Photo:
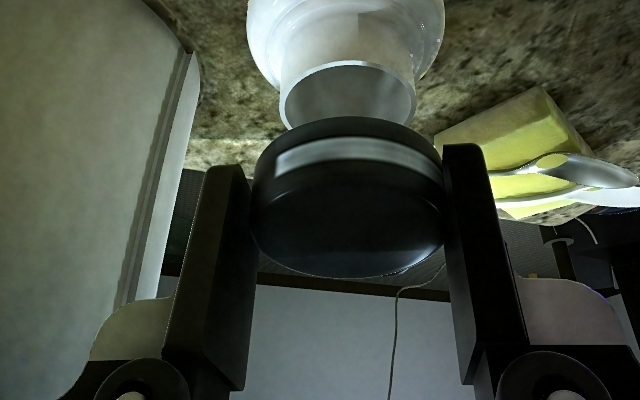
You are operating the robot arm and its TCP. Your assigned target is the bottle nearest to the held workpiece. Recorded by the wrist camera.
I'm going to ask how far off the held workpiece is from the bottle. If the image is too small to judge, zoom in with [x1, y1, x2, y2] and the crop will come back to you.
[250, 0, 530, 280]
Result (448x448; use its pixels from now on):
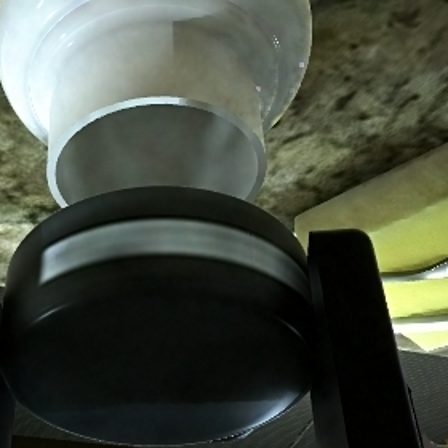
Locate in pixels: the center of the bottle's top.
(156, 178)
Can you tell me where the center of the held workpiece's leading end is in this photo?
(156, 291)
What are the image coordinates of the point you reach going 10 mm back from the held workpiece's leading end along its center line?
(158, 354)
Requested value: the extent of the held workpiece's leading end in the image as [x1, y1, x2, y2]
[6, 183, 309, 367]
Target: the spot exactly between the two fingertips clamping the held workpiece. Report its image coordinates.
(153, 292)
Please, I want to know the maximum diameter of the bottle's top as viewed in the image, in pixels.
219 px
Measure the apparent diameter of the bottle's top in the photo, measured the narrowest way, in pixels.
144 px
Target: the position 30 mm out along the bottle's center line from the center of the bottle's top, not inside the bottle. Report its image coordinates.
(162, 367)
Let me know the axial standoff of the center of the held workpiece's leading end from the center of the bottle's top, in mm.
18 mm
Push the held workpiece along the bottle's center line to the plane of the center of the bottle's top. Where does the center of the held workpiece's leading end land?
(152, 185)
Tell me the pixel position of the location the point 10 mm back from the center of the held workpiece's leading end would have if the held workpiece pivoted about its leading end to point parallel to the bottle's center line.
(158, 358)
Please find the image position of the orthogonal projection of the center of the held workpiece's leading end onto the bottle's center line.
(159, 285)
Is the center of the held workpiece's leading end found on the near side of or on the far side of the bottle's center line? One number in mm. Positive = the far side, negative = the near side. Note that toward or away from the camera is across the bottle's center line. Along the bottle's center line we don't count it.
+2
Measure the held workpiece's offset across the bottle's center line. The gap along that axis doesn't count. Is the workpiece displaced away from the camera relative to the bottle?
Yes
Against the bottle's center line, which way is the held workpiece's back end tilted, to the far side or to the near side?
Near side
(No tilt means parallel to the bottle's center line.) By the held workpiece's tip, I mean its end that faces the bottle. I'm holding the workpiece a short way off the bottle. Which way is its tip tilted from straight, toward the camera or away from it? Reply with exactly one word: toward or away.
away
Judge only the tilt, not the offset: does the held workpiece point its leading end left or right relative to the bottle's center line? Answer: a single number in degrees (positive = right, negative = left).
0
